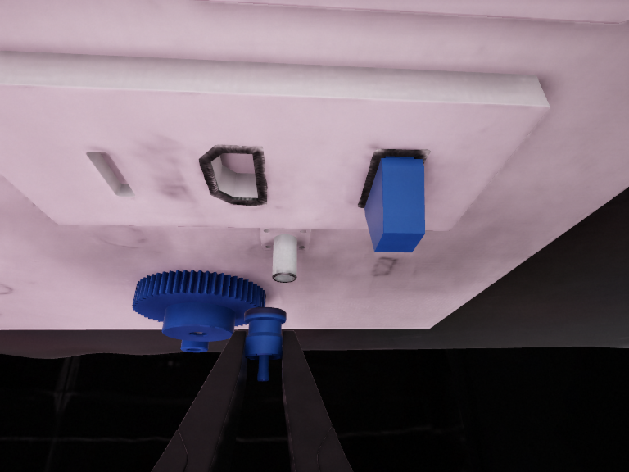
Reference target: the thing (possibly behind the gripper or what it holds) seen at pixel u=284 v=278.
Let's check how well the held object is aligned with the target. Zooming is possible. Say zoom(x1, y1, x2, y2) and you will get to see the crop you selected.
zoom(170, 230, 350, 410)
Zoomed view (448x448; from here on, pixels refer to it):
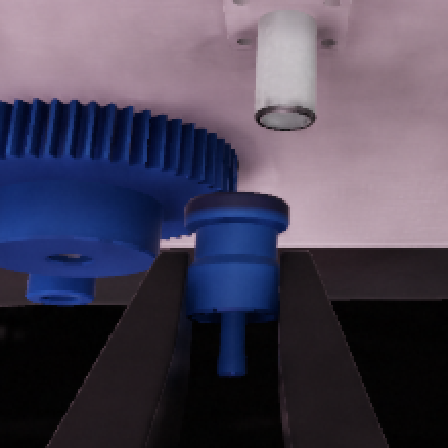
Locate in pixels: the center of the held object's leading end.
(238,204)
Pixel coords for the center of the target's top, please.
(285,120)
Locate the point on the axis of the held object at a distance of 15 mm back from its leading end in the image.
(233,317)
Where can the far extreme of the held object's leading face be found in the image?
(238,216)
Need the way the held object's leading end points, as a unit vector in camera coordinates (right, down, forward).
[-0.02, -0.90, 0.43]
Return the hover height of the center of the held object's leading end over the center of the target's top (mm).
9.2
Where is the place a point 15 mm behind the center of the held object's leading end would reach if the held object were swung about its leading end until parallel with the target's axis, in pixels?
(232,317)
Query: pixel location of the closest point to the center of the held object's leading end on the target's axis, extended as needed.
(283,186)
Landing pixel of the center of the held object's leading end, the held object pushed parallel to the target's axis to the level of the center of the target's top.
(240,141)
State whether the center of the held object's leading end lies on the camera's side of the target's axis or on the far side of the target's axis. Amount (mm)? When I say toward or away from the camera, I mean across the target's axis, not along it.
8.4 mm to the far side
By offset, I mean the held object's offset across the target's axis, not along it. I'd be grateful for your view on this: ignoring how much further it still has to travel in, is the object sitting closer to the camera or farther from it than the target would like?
farther
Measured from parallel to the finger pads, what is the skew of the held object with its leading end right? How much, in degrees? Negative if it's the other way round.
0
